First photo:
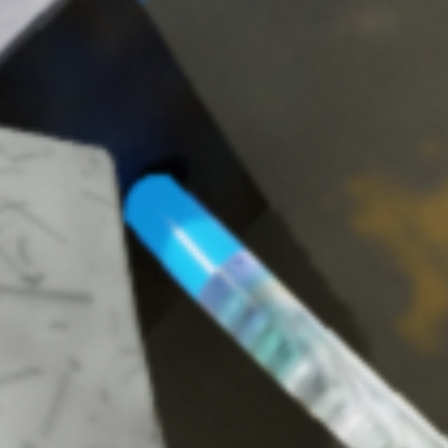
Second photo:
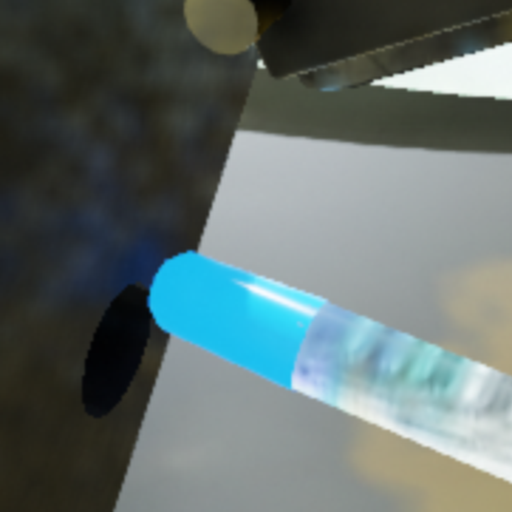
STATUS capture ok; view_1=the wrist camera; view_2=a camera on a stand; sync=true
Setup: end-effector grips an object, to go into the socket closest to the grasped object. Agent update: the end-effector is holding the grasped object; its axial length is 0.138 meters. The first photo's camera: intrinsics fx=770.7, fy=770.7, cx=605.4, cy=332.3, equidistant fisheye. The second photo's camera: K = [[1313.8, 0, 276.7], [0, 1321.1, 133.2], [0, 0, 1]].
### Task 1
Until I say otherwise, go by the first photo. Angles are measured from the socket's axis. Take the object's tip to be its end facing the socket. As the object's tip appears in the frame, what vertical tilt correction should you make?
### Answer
Tip tilted up
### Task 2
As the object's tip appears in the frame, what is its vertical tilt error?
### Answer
Tip tilted down
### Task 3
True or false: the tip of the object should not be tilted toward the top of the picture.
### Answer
False
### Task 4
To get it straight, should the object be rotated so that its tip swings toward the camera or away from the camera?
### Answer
Away from the camera
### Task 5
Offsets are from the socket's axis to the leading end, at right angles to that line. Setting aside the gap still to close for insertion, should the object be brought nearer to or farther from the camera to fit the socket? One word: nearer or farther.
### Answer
farther
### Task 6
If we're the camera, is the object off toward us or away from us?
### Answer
toward us
